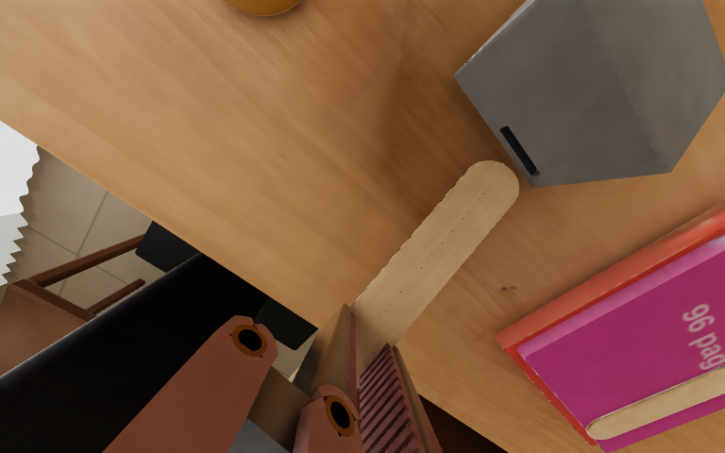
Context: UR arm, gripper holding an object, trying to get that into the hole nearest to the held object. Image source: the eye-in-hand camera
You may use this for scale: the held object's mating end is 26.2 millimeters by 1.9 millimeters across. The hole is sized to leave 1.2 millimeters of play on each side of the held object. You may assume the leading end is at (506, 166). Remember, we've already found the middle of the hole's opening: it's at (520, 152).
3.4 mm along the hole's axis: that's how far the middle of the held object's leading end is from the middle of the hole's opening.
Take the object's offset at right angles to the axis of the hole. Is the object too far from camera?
Yes

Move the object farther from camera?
No

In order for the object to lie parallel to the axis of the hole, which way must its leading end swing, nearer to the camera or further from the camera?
further

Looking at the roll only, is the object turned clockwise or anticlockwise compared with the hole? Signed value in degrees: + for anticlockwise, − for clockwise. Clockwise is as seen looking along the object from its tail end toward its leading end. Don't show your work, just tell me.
22

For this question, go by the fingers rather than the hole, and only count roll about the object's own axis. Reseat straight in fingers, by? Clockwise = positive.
+10°

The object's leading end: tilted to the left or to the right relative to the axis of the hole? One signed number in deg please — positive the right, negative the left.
1
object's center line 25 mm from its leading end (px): (473, 205)
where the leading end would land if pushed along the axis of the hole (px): (510, 161)
